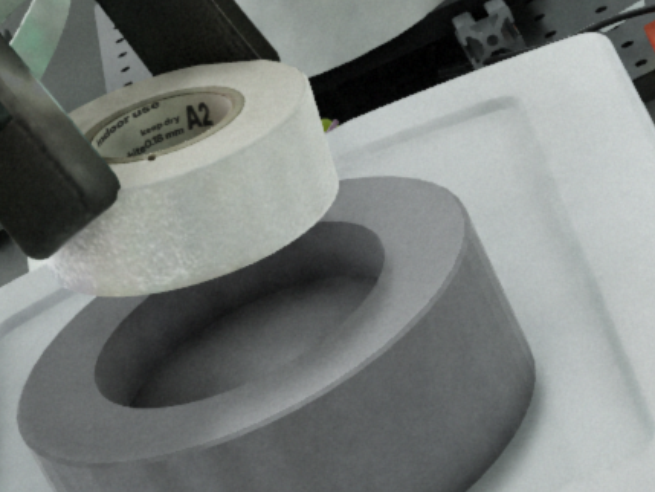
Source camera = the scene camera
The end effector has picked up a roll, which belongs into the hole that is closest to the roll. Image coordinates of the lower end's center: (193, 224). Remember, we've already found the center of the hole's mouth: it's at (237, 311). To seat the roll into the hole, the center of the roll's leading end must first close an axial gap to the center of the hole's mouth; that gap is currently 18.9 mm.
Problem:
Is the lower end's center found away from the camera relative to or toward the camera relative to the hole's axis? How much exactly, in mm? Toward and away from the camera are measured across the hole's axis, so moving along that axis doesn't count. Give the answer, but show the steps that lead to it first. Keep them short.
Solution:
Lower end at (193, 224), hole at (237, 311)
Gap along the axis ≈ 18.9 mm
Pushed straight in, it lands at (237, 309)
Its miss has a component of 2.1 px away from the camera
Scale that way ≈ 2.22 px/mm
Offset = 2.1 / 2.22 = 0.9 mm
=> away, 0.9 mm

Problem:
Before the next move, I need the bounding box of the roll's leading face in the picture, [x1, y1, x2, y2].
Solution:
[50, 155, 339, 298]

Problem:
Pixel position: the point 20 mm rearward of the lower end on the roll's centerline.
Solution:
(160, 123)

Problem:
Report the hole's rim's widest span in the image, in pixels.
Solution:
319 px

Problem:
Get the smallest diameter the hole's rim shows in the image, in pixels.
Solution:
129 px

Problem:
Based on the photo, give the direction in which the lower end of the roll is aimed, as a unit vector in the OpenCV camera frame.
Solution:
[0.29, 0.87, 0.39]

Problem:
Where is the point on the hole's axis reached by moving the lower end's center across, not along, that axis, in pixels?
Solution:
(193, 226)

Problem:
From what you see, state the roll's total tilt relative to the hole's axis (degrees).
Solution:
9°
